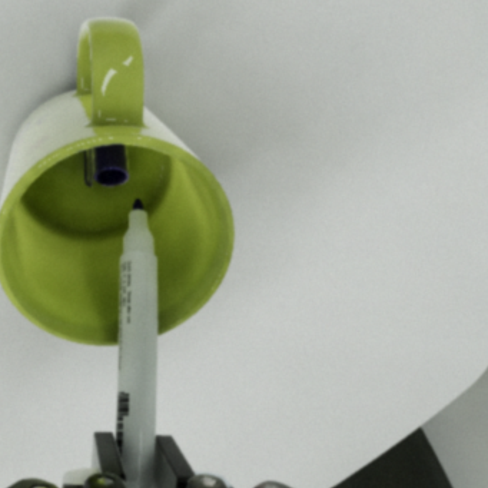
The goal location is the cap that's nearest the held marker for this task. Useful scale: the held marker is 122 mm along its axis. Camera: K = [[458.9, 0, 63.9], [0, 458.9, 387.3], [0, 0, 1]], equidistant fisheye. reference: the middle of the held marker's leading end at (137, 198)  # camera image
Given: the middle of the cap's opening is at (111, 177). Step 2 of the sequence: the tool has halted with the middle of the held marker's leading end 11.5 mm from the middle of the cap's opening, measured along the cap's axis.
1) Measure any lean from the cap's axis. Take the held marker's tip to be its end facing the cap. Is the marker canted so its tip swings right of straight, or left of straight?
Right
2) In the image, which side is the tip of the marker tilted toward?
Right
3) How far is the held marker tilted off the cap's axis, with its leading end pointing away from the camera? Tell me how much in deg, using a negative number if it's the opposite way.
1
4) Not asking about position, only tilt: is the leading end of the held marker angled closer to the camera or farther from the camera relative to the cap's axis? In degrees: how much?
1 deg farther
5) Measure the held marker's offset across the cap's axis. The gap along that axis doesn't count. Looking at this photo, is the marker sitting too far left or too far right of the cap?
It's sitting too far right.
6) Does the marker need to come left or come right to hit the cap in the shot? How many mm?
Left, 10.4 mm
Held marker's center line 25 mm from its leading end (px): (138, 251)
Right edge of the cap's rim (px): (127, 176)
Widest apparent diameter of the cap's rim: 31 px
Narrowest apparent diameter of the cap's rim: 16 px
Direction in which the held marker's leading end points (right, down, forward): [0.05, -0.99, 0.14]
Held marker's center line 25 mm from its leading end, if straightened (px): (142, 251)
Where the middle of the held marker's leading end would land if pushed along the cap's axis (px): (135, 176)
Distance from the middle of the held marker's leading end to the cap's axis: 10.4 mm
